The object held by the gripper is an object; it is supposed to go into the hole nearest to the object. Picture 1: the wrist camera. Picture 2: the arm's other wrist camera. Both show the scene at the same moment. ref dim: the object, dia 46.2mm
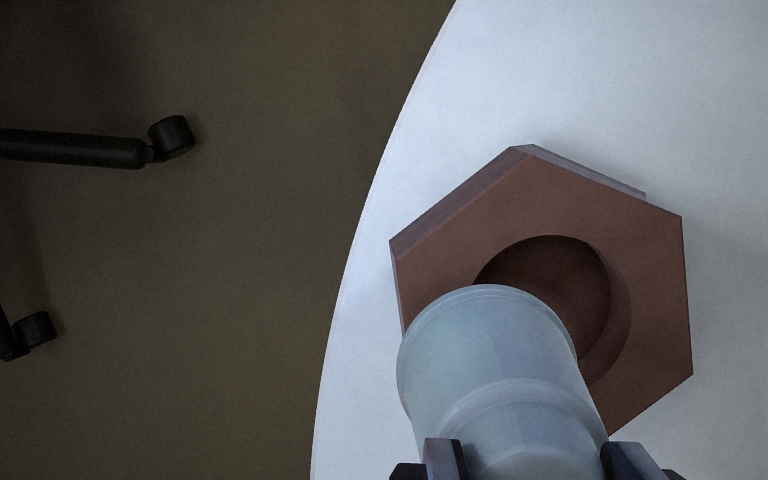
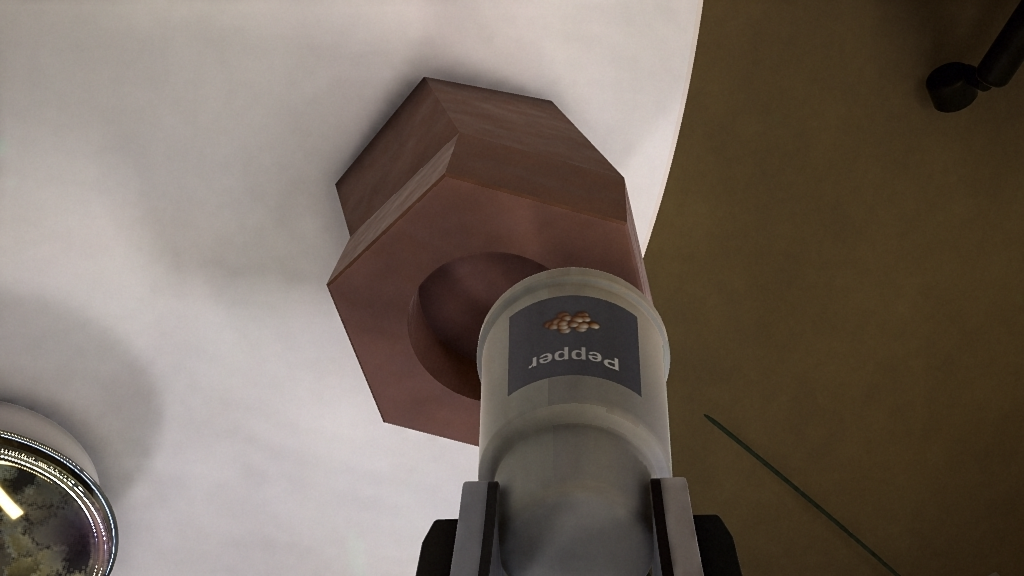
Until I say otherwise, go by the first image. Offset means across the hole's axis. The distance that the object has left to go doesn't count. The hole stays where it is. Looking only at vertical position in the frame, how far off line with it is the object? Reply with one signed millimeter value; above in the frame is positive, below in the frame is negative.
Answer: -7 mm

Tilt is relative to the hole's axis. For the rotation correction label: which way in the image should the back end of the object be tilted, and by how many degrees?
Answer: Right, 2°

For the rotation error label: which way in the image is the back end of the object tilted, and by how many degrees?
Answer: Left, 2°

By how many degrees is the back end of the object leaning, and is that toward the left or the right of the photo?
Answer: 2°, toward the left.

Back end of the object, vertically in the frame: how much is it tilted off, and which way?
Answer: 4°, down

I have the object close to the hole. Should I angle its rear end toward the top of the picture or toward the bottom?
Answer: Top

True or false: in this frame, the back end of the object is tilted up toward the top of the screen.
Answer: False

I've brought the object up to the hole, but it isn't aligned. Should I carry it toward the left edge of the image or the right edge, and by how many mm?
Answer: The right edge, 22 mm

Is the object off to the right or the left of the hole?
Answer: It's off to the left.

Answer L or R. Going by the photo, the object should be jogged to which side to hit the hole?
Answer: R
